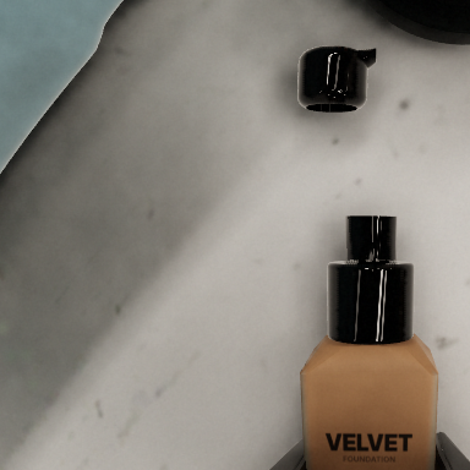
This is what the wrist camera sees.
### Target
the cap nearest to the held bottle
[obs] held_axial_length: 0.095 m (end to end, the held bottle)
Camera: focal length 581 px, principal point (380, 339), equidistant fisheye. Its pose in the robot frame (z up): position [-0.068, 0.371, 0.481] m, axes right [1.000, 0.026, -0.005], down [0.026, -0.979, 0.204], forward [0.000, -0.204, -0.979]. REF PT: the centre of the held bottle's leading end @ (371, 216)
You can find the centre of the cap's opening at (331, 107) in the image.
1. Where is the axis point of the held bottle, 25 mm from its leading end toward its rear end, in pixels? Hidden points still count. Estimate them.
(371, 329)

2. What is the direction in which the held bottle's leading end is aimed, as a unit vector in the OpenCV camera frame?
[0.00, -0.98, -0.19]

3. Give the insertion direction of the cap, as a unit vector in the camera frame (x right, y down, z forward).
[0.03, -0.98, -0.21]

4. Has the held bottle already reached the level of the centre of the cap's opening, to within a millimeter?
No

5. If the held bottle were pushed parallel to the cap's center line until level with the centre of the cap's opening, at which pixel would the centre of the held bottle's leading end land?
(373, 109)

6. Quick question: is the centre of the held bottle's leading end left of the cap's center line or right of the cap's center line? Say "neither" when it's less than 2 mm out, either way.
Right

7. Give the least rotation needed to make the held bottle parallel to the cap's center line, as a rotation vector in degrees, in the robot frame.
[2, 0, -1]

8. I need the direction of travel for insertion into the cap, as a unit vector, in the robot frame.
[0.00, 1.00, 0.01]

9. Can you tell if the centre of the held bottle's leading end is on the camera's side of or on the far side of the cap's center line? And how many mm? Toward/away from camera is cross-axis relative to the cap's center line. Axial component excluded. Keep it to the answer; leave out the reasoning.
1 mm to the far side

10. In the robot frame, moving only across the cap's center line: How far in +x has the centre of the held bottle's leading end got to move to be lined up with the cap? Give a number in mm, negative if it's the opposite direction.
-9

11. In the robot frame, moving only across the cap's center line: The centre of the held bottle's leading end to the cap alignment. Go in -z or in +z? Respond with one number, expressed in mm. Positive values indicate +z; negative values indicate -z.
2

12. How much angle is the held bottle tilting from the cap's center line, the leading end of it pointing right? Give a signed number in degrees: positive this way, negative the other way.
-1
